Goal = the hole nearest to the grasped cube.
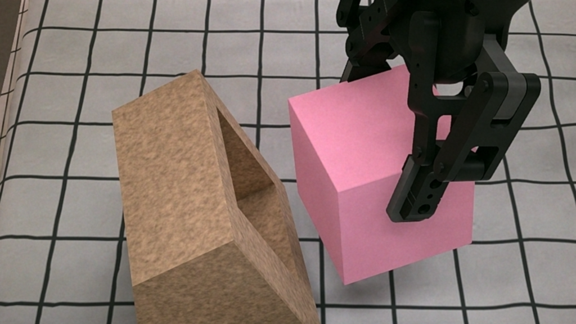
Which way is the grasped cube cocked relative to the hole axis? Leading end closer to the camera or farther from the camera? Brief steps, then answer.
If it were straight, the grasped cube would be seen about 80° from end-on
It's seen about 101° from end-on
Its rear end leans 101 - 80 = 21° farther from the camera, so its leading end points closer to the camera
Answer: Closer
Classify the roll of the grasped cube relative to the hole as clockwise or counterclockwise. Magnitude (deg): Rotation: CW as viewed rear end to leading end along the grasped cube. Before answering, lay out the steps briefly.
Across its leading end, its midline runs from [292, 147] to [340, 241]
Matched to the hole, that would run from [292, 147] to [340, 240]
So it's rolled about 1° counterclockwise
Answer: Counterclockwise, 1°
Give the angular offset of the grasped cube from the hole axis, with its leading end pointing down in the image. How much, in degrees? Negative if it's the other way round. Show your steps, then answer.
Leading end at [315, 192]
30 mm back along its center line: [371, 174]
If it were straight, that would be at [369, 167]
The difference has a component of 7.8 px down in the image
At about 2.0 px/mm, that's 7.8 / 2.0 = 3.9 mm
Its rear end leans asin(3.9 / 30) = 7° that way, so its leading end points up in the image
Answer: -7
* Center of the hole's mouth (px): [257, 194]
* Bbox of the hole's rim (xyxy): [215, 105, 299, 283]
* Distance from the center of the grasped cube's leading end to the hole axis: 11.2 mm
